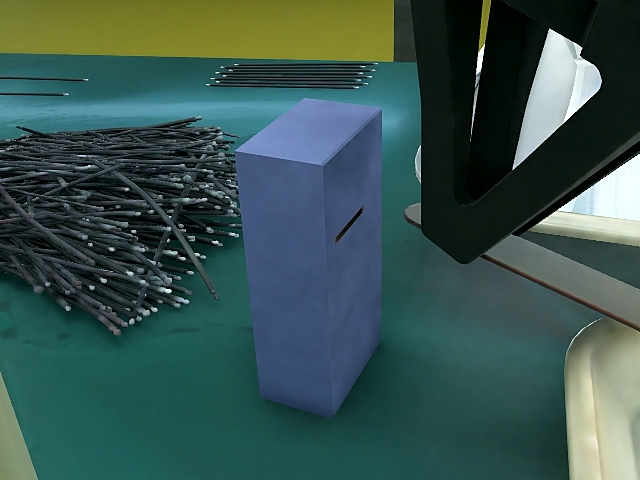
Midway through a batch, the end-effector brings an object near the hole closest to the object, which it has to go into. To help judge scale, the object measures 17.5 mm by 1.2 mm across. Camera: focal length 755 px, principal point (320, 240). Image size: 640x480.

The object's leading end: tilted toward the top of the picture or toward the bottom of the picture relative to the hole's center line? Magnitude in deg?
13° up
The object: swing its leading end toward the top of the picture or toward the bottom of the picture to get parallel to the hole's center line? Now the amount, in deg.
13° down
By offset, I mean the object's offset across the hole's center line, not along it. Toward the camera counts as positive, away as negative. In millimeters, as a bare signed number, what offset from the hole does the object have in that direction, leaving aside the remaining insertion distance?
2
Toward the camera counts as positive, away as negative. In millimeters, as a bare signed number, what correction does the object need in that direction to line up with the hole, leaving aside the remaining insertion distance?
-2
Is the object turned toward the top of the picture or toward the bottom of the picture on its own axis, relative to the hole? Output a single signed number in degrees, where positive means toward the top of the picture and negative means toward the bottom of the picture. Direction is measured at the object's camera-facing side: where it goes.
9
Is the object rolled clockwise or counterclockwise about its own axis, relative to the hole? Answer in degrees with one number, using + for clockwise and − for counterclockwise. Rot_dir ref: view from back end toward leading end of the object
9
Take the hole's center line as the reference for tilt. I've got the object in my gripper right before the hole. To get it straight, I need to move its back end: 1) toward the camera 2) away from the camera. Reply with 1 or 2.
2
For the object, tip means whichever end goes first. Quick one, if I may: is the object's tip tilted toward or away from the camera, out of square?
Away
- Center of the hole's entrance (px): (349, 224)
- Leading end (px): (411, 206)
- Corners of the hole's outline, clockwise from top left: (362, 206), (362, 212), (336, 242), (336, 236)
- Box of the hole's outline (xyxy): [336, 206, 362, 242]
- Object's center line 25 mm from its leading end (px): (494, 244)
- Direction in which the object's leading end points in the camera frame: [-0.75, -0.39, 0.54]
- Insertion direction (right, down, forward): [-0.91, -0.18, 0.38]
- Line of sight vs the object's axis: 63°
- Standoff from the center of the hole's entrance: 17 mm
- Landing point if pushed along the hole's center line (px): (351, 196)
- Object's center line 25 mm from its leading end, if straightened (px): (507, 223)
